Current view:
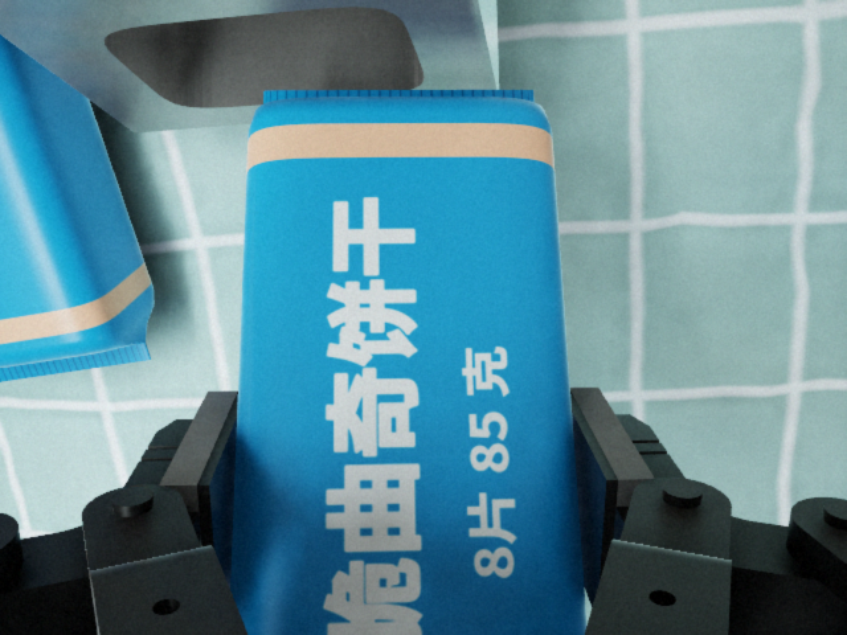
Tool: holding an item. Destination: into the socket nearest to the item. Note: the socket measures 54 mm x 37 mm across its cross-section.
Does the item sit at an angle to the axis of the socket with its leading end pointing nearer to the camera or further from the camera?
further
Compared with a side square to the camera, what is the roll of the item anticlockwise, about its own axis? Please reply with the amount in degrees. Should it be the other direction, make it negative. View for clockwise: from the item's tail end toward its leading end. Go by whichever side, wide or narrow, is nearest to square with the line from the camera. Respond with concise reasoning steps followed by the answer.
Across its leading end, its midline runs from (272, 91) to (524, 90)
Square to the camera, that would run from (273, 92) to (524, 89)
So it's rolled about 1° clockwise
=> -1
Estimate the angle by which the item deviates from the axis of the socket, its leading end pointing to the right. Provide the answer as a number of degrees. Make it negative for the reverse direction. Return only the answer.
0
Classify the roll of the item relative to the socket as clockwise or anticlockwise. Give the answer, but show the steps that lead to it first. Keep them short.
Across its leading end, its midline runs from (272, 91) to (524, 90)
Matched to the socket, that would run from (278, 104) to (525, 77)
So it's rolled about 11° clockwise
=> clockwise
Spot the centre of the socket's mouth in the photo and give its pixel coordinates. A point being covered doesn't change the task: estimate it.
(272, 63)
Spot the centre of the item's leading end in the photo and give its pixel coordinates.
(399, 91)
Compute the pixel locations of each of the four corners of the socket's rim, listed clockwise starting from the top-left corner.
(84, 31), (396, 0), (431, 91), (177, 111)
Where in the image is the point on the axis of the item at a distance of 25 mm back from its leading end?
(401, 213)
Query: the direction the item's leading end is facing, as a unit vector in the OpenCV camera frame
[-0.02, -0.96, 0.29]
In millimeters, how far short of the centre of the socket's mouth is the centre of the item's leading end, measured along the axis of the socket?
4.2 mm
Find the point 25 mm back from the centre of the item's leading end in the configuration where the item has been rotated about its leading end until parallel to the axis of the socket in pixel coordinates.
(400, 219)
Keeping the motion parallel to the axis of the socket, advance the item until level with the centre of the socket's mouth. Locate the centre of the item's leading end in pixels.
(399, 69)
